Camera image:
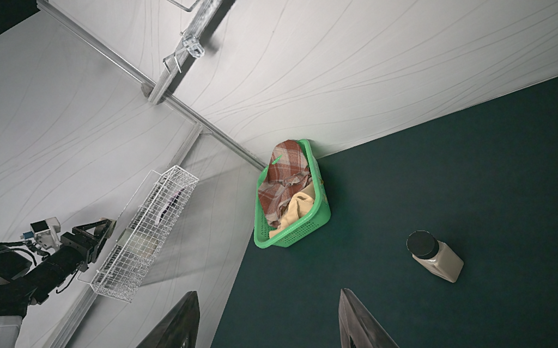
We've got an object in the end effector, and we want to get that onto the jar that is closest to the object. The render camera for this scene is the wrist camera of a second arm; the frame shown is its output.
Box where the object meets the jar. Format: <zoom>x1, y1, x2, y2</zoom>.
<zoom>50, 190, 150, 290</zoom>
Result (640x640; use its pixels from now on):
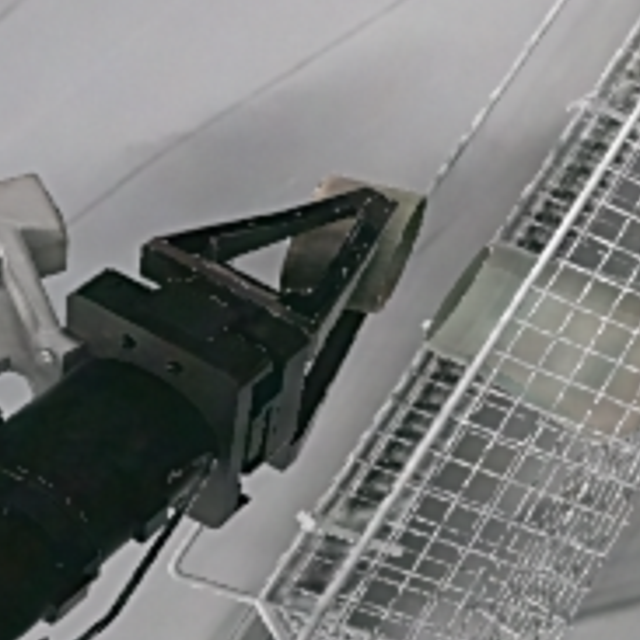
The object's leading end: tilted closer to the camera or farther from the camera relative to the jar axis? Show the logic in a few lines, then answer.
If it were straight, the object would be seen about 86° from end-on
It's seen about 97° from end-on
Its back end leans 97 - 86 = 11° farther from the camera, so its leading end points closer to the camera
So: closer
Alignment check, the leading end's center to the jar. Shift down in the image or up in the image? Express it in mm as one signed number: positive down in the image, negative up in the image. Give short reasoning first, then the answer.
Leading end at [402, 253], jar at [457, 291]
Gap along the axis ≈ 24.6 mm
Pushed straight on, it lands at [462, 278]
Its miss has a component of 14.7 px up in the image
Scale that way ≈ 2.71 px/mm
Offset = 14.7 / 2.71 = 5.4 mm
So: 5.4
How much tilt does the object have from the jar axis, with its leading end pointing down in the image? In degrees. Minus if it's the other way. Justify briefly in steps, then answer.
Leading end at [402, 253]
30 mm back along its center line: [318, 236]
If it were straight, that would be at [326, 221]
The difference has a component of 18.2 px down in the image
At about 2.81 px/mm, that's 18.2 / 2.81 = 6.5 mm
Its back end leans asin(6.5 / 30) = 13° that way, so its leading end points up in the image
So: -13
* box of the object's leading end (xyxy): [376, 193, 427, 314]
